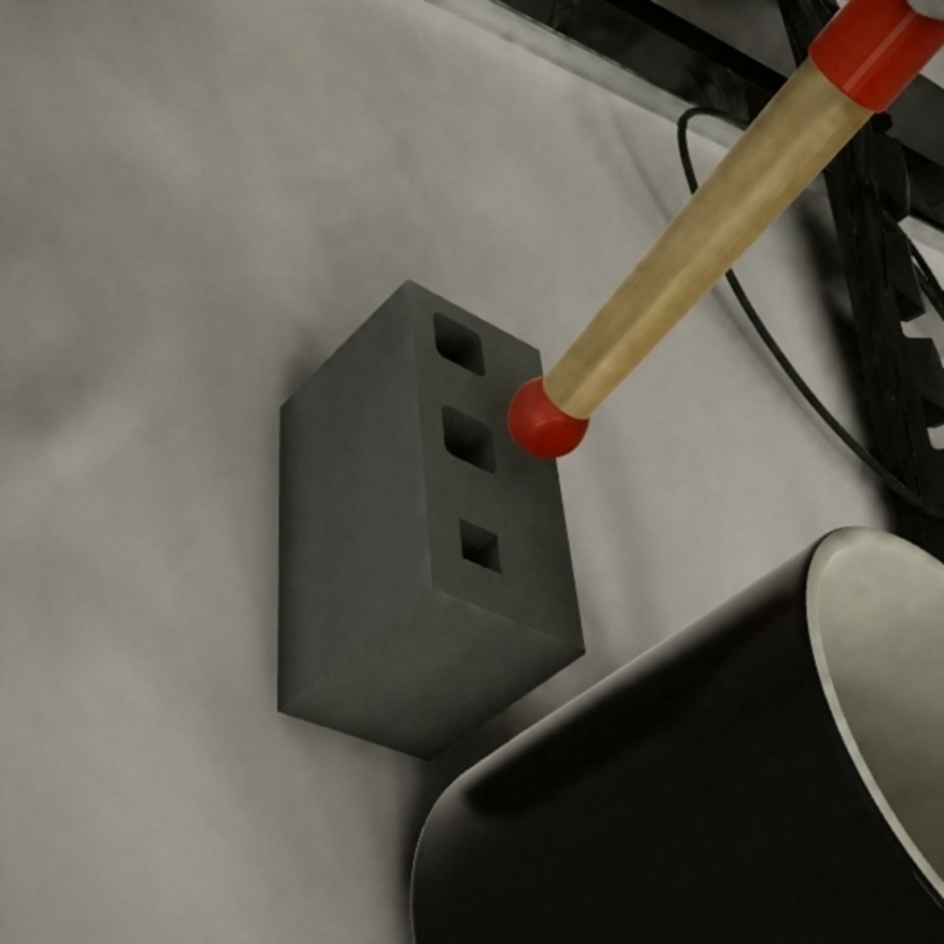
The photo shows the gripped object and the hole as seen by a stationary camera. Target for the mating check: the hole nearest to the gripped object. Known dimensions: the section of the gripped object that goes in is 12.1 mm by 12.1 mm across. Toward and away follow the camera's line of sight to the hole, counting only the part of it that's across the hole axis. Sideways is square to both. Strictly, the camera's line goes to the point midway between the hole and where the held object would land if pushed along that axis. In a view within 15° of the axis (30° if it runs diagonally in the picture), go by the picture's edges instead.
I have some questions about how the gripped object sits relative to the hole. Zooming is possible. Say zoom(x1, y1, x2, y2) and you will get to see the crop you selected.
zoom(340, 280, 680, 620)
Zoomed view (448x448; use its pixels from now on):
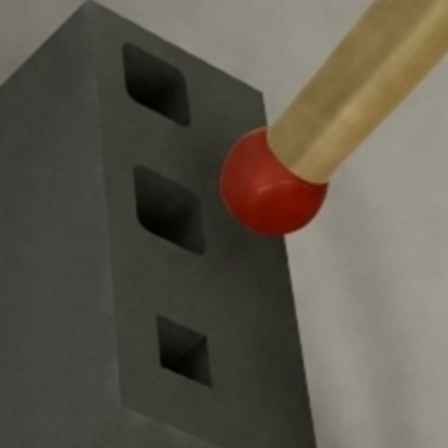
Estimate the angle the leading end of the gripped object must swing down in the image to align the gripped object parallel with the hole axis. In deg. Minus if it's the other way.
-8
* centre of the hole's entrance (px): [169, 209]
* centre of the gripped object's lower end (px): [247, 211]
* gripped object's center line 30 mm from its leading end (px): [375, 66]
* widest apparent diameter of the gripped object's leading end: 81 px
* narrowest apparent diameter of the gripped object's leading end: 40 px
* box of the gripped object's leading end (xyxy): [214, 181, 280, 242]
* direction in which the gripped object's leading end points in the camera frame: [-0.55, 0.64, 0.53]
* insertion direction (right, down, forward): [-0.63, 0.54, 0.56]
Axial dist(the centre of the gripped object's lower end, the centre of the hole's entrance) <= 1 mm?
no
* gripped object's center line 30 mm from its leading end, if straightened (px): [394, 89]
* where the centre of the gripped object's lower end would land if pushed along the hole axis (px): [203, 248]
